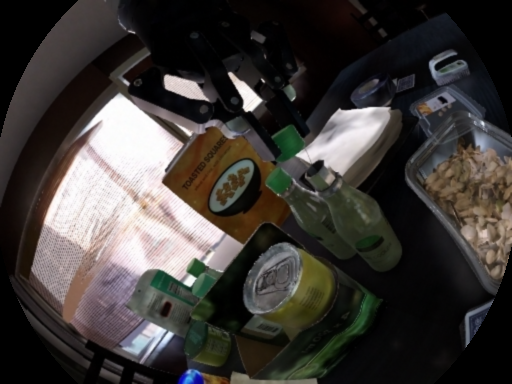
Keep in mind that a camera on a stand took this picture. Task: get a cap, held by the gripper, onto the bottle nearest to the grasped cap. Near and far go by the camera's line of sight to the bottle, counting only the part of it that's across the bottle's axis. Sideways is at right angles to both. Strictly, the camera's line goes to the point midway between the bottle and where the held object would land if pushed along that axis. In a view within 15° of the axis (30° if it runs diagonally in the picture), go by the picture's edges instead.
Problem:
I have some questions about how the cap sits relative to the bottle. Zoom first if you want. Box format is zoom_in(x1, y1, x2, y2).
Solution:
zoom_in(240, 120, 340, 220)
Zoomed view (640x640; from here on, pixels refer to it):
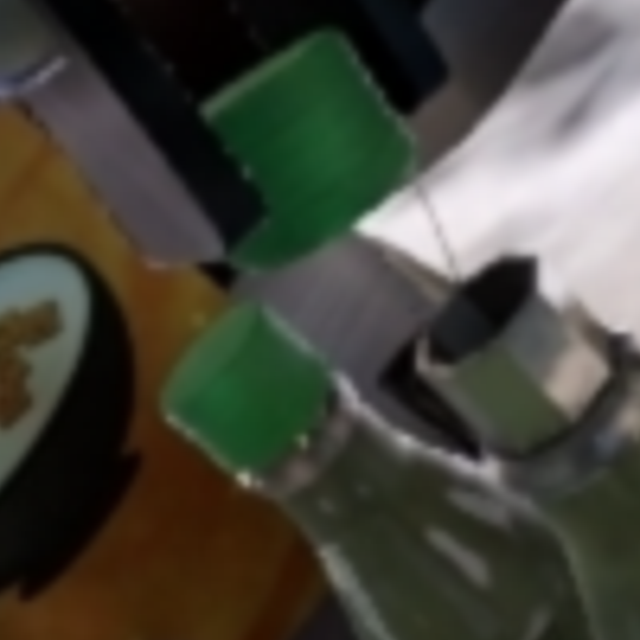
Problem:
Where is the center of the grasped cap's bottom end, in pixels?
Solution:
(330, 215)
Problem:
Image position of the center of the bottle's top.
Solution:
(477, 312)
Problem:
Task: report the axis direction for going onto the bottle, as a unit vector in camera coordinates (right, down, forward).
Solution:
[0.74, 0.61, 0.28]
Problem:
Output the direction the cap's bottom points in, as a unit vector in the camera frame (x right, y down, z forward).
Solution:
[0.59, 0.76, 0.27]
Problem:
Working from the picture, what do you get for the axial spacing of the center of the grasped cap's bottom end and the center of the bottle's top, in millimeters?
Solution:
21.4
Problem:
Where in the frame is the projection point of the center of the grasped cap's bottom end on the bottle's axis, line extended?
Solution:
(357, 190)
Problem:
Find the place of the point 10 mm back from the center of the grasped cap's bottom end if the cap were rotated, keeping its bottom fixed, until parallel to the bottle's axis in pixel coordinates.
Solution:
(269, 156)
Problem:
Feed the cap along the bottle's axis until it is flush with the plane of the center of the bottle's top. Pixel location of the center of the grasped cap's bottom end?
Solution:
(450, 334)
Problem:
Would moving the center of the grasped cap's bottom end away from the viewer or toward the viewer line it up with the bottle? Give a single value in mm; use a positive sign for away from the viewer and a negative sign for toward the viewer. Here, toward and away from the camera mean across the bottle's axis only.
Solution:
-0.7
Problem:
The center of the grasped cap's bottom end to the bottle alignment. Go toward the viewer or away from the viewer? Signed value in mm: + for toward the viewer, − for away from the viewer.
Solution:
0.7
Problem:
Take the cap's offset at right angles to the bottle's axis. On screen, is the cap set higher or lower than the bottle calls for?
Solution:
lower
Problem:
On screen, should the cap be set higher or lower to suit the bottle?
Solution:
higher
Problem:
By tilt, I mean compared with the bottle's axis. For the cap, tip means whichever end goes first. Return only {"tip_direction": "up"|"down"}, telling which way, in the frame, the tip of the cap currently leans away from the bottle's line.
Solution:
{"tip_direction": "down"}
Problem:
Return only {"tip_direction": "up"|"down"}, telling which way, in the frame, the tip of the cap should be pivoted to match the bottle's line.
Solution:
{"tip_direction": "up"}
